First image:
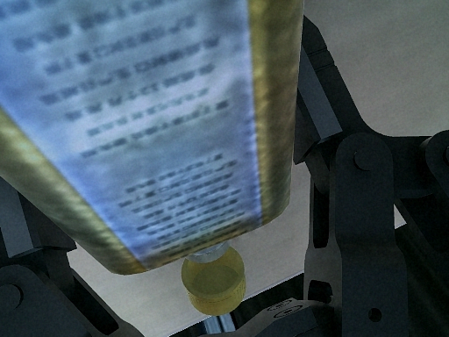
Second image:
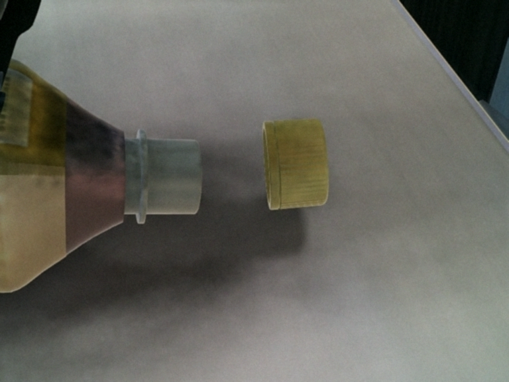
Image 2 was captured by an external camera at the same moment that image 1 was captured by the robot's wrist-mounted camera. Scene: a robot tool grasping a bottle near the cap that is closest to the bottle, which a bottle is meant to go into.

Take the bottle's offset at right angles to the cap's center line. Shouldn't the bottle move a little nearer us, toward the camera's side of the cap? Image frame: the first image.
Yes
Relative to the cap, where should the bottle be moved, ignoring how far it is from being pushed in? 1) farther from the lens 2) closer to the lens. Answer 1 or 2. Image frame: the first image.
2
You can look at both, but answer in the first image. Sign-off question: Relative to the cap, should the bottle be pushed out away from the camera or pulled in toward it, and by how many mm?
In toward the camera, 3 mm
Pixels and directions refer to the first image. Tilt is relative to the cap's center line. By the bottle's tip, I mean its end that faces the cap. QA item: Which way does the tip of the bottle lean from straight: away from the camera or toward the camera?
The tip leans 12° away from the camera.
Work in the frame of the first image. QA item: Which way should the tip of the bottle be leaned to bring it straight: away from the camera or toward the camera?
The tip should be leaned 12° toward the camera.
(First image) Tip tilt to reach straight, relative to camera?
12° toward the camera.
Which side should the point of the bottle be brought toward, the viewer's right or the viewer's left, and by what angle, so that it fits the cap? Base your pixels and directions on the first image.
The viewer's left, 3°
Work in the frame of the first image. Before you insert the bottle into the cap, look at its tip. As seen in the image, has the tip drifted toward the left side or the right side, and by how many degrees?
The right side, 3 degrees
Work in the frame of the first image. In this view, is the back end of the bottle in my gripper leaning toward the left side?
Yes
